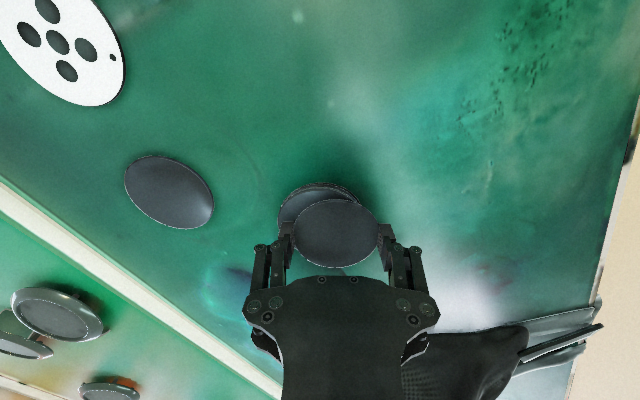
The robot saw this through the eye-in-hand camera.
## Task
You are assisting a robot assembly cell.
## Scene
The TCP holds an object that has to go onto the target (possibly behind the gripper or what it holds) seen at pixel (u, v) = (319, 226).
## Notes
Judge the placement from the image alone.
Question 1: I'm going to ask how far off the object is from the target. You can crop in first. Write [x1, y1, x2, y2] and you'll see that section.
[210, 90, 430, 310]
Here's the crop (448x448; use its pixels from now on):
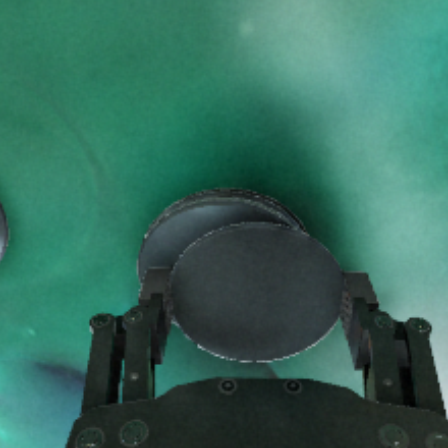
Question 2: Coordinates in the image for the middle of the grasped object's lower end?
(256, 295)
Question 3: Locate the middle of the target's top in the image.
(223, 277)
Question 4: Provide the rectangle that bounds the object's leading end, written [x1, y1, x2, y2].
[168, 222, 344, 356]
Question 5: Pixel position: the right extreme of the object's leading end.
(344, 297)
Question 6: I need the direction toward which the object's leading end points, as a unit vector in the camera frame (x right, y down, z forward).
[0.03, -0.53, 0.85]
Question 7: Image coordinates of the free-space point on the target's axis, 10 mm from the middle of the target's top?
(222, 296)
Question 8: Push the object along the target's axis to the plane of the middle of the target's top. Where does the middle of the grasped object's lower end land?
(255, 288)
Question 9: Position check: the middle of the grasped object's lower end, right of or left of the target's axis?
right
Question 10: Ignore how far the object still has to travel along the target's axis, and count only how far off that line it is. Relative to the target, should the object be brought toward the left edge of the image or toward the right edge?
It should be brought toward the left edge.
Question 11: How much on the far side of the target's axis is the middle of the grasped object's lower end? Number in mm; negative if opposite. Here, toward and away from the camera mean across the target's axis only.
5
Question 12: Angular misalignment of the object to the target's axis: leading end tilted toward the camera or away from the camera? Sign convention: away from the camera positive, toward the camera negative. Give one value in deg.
1
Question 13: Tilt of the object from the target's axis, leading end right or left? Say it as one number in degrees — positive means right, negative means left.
0
